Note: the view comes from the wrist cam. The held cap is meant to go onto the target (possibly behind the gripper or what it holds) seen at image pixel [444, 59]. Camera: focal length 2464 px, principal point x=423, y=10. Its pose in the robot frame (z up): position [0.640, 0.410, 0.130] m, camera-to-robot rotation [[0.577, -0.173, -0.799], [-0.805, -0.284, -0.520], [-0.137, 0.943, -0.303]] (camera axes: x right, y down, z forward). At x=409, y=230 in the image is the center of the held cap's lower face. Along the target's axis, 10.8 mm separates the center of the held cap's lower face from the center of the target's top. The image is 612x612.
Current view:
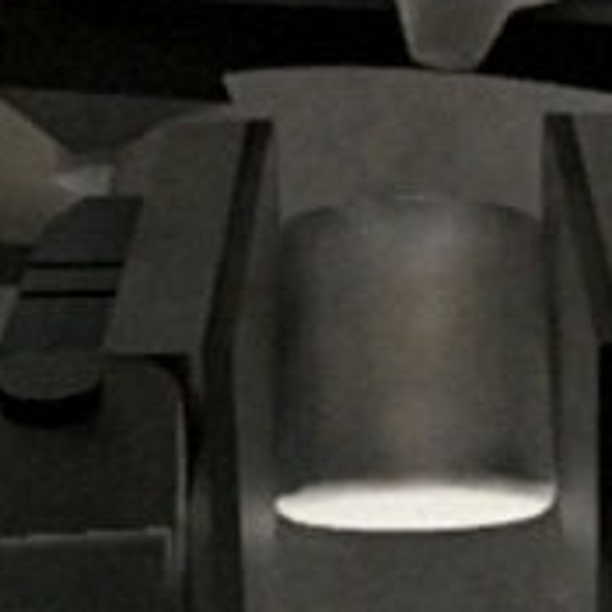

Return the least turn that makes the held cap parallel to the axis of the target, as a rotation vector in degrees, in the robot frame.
[-6, -6, 0]
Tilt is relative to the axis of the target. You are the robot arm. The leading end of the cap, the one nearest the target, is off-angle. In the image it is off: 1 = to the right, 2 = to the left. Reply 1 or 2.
2
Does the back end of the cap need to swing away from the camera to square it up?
Yes
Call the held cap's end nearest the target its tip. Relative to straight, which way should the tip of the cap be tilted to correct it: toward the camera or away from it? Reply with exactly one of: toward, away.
toward
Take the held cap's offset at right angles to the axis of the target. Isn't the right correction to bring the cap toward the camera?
Yes
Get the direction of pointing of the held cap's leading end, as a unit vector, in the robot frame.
[-0.11, 0.11, -0.99]
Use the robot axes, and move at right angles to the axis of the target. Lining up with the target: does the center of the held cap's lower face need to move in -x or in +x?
+x
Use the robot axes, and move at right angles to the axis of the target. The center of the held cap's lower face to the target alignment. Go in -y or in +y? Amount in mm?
2 mm +y
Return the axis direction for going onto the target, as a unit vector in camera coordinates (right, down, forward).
[0.14, -0.94, 0.30]
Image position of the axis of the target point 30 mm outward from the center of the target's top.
x=379, y=519
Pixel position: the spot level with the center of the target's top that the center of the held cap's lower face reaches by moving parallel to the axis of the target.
x=431, y=74
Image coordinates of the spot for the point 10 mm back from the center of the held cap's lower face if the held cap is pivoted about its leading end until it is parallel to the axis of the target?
x=388, y=381
